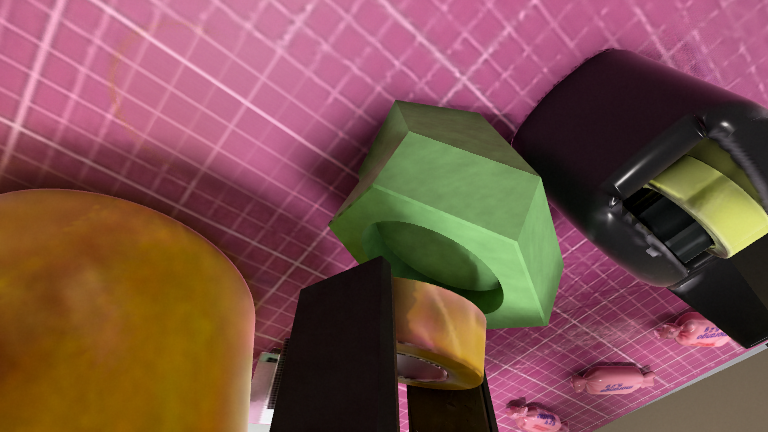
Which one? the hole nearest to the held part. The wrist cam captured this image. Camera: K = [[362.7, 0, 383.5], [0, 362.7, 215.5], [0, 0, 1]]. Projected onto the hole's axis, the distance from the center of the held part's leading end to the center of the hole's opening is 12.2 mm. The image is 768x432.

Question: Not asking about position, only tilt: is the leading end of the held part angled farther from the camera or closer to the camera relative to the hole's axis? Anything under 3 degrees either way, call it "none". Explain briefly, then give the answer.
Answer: Leading end at x=408, y=311
10 mm back along its center line: x=402, y=344
If it were straight, that would be at x=393, y=341
The difference has a component of 0.3 px closer to the camera
At about 0.91 px/mm, that's 0.3 / 0.91 = 0.3 mm
Its rear end leans asin(0.3 / 10) = 2° that way, so its leading end points farther from the camera
So: none
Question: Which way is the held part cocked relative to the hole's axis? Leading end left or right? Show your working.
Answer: Leading end at x=408, y=311
10 mm back along its center line: x=402, y=344
If it were straight, that would be at x=393, y=341
The difference has a component of 9.5 px right
At about 3.59 px/mm, that's 9.5 / 3.59 = 2.6 mm
Its rear end leans asin(2.6 / 10) = 15° that way, so its leading end points left
So: Left
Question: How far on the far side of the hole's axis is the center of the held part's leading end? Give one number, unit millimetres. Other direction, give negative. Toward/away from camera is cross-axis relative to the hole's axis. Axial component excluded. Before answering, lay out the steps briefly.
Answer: Leading end at x=408, y=311, hole at x=427, y=272
Gap along the axis ≈ 12.2 mm
Pushed straight in, it lands at x=425, y=278
Its miss has a component of 6.2 px farther from the camera
Scale that way ≈ 1.38 px/mm
Offset = 6.2 / 1.38 = 4.5 mm
So: 4.5
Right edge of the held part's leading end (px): x=482, y=329
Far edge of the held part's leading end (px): x=398, y=332
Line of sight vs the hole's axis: 64 degrees
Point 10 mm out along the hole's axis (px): x=413, y=299
